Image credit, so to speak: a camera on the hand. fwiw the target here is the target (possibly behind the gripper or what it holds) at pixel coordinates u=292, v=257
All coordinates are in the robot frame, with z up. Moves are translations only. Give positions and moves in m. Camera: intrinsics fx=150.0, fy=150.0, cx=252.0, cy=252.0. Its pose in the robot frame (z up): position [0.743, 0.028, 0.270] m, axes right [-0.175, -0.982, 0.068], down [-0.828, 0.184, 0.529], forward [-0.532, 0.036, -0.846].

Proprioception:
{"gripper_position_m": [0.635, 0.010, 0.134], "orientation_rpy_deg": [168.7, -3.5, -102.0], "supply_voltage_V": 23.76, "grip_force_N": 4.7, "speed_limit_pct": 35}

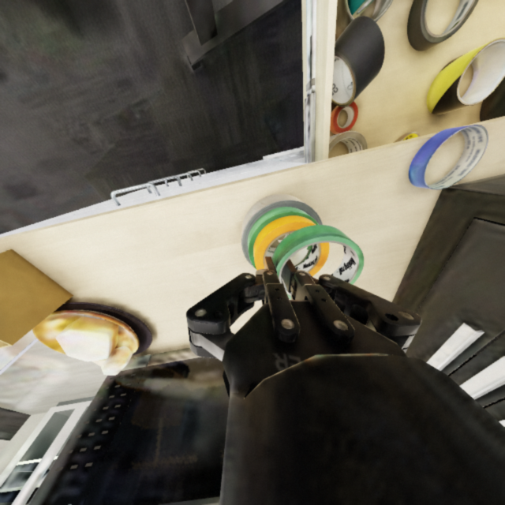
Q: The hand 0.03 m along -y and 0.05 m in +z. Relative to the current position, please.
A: [0.000, -0.030, 0.050]
